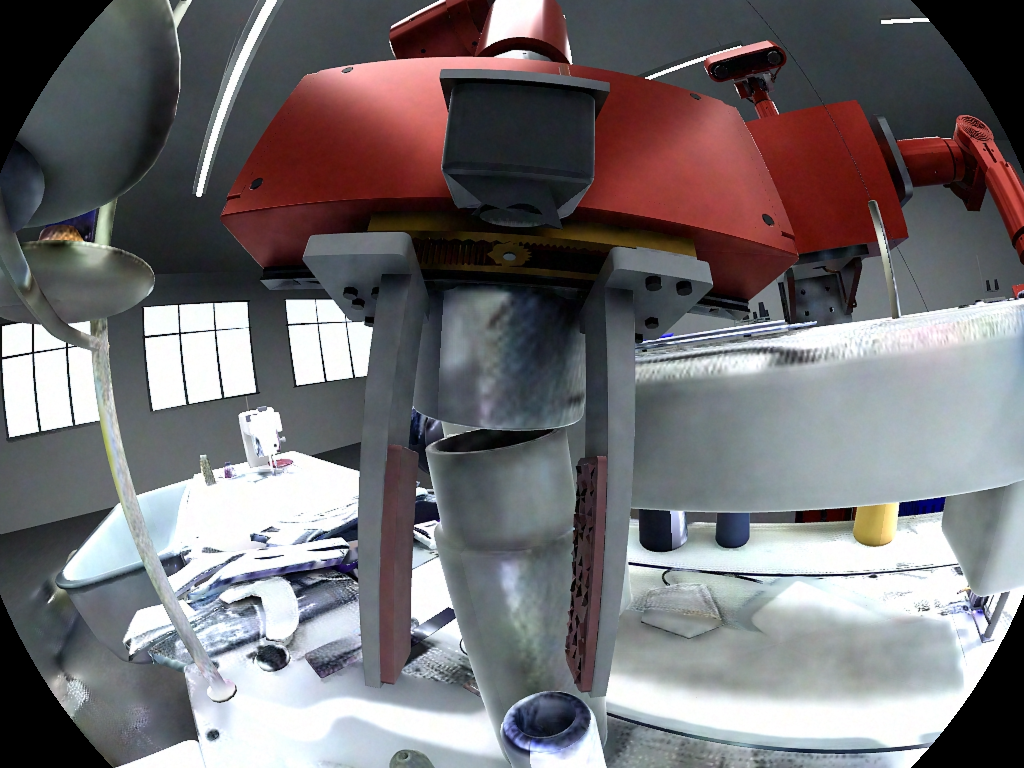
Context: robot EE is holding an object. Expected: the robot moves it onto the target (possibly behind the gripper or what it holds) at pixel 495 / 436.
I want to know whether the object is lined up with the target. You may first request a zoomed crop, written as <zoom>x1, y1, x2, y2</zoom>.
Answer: <zoom>410, 220, 670, 480</zoom>
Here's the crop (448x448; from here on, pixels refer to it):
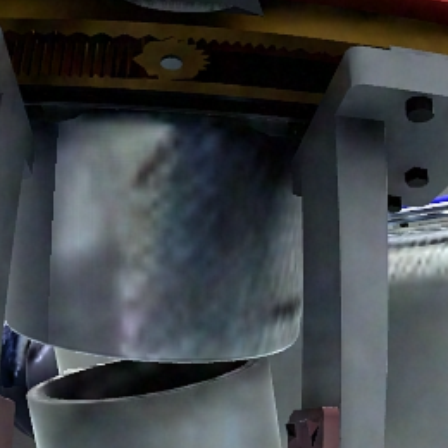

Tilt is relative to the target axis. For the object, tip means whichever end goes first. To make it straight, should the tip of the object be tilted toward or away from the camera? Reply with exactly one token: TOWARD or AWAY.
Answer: TOWARD

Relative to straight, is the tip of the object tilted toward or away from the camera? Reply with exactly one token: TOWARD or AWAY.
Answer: AWAY
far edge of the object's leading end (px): (148, 296)
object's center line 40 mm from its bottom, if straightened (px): (120, 140)
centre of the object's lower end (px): (151, 322)

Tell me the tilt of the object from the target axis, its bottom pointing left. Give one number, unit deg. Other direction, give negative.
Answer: 12.8
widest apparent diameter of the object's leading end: 295 px
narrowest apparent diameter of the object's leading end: 66 px
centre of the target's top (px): (146, 372)
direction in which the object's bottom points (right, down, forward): [-0.07, 0.99, 0.15]
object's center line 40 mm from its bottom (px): (163, 135)
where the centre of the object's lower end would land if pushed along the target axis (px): (159, 371)
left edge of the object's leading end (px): (4, 314)
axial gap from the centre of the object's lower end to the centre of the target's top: 11 mm
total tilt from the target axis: 14.6 degrees
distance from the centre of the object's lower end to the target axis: 3 mm
